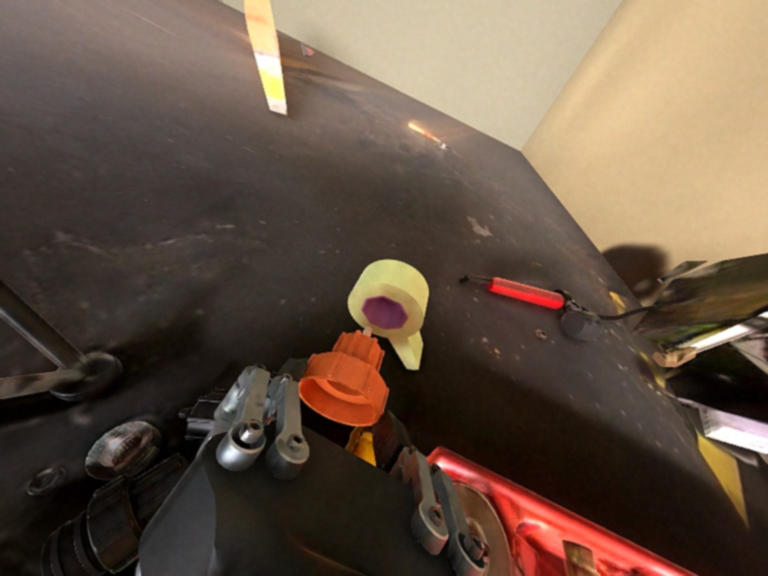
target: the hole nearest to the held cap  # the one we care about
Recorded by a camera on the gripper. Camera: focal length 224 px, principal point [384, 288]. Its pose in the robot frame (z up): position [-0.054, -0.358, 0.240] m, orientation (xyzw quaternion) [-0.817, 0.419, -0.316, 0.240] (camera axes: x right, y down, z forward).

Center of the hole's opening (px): [384, 313]
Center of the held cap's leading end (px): [369, 328]
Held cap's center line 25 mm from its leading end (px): [359, 349]
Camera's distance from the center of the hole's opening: 21.8 cm
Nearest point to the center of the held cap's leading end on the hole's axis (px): [378, 328]
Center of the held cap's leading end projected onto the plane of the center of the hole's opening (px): [375, 314]
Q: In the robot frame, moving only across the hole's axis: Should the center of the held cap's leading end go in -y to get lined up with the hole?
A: Yes
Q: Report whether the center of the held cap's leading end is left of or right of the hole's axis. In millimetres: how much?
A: 8.1 mm left
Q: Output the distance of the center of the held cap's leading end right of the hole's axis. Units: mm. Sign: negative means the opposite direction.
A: -8.1
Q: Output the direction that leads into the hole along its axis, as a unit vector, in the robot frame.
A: [0.98, 0.20, 0.00]
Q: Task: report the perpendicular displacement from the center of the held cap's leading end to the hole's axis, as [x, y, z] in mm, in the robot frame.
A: [1.5, -7.5, 6.3]
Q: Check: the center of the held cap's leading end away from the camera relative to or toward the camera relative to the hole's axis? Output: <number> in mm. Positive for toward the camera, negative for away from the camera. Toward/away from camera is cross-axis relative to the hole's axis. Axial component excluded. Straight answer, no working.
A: -5.8
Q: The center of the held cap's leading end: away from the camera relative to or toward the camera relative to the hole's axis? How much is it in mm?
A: 5.8 mm away
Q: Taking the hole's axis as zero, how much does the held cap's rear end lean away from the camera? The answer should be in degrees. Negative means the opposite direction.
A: -4
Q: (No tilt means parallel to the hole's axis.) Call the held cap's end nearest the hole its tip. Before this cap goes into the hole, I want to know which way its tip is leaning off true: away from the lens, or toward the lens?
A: Away from the lens
